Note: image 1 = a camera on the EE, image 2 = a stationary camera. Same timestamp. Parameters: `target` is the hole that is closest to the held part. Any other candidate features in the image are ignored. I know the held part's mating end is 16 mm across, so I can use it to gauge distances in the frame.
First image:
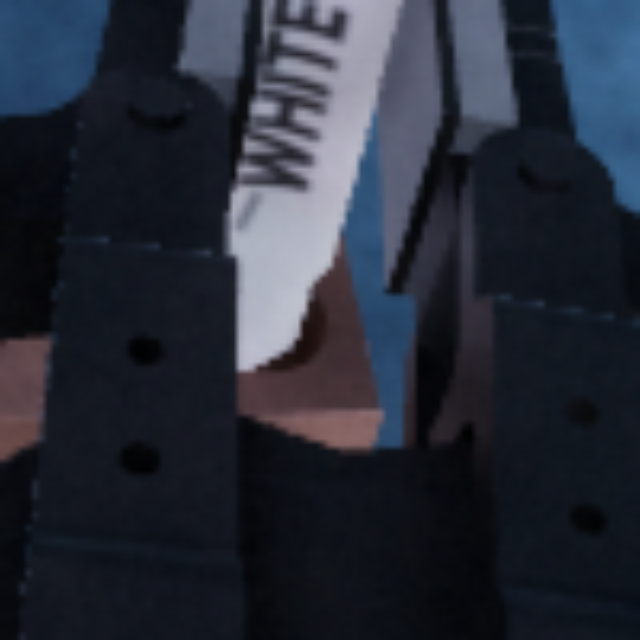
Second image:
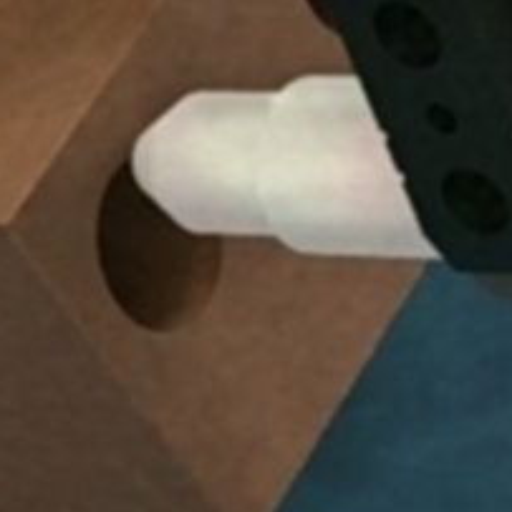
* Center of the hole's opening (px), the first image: (262, 319)
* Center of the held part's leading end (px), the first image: (238, 353)
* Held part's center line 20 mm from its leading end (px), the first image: (266, 236)
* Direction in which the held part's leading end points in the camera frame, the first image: [-0.17, 0.77, 0.61]
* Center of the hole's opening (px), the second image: (160, 241)
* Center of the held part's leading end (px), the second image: (154, 161)
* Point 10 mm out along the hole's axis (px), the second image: (238, 233)
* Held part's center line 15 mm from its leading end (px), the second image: (277, 163)
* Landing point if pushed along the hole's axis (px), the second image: (145, 162)
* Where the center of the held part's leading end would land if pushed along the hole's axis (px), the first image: (237, 359)
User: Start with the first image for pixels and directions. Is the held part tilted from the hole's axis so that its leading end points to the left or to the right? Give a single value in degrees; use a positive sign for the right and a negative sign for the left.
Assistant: 0
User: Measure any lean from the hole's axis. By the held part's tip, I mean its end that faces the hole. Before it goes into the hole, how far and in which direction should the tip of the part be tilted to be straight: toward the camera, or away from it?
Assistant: 6° away from the camera
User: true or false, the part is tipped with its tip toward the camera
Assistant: true
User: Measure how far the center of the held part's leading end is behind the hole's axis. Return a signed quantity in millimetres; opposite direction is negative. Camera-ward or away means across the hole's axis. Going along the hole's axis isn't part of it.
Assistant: -7.3
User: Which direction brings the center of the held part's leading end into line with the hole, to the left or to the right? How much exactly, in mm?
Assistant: Right, 1.9 mm
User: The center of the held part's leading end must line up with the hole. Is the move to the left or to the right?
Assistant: Right
